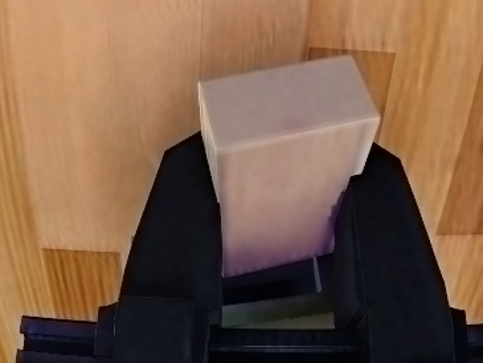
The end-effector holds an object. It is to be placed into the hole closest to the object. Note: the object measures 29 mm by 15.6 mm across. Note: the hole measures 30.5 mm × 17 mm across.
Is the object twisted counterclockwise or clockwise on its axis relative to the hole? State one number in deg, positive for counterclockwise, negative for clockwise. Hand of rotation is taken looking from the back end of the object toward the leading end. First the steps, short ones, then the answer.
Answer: Across its leading end, its midline runs from (216, 252) to (324, 227)
Matched to the hole, that would run from (214, 245) to (326, 234)
So it's rolled about 8° counterclockwise
Final answer: 8

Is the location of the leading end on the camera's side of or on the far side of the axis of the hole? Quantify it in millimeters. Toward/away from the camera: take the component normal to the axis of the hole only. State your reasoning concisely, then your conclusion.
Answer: Leading end at (271, 240), hole at (259, 270)
Gap along the axis ≈ 7.1 mm
Pushed straight in, it lands at (273, 250)
Its miss has a component of 15.8 px away from the camera
Scale that way ≈ 3.47 px/mm
Offset = 15.8 / 3.47 = 4.6 mm
Final answer: 4.6 mm to the far side

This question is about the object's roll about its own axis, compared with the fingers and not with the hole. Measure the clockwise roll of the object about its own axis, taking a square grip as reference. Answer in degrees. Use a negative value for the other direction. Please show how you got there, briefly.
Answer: Across its leading end, its midline runs from (216, 252) to (324, 227)
Square in the fingers, that would run from (214, 238) to (326, 240)
So it's rolled about 15° counterclockwise
Final answer: -15

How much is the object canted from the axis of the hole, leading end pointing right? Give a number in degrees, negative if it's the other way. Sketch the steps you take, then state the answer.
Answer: Leading end at (271, 240)
50 mm back along its center line: (283, 130)
If it were straight, that would be at (247, 133)
The difference has a component of 35.8 px right
At about 5.43 px/mm, that's 35.8 / 5.43 = 6.6 mm
Its back end leans asin(6.6 / 50) = 8° that way, so its leading end points left
Final answer: -8

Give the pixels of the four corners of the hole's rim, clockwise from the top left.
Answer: (201, 248), (311, 232), (321, 291), (206, 308)

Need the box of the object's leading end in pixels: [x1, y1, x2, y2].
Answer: [209, 202, 333, 280]

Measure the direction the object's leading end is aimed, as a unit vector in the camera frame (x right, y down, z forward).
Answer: [-0.05, 0.54, 0.84]

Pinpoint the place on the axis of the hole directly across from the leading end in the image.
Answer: (257, 260)

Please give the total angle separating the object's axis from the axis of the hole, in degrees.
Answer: 8
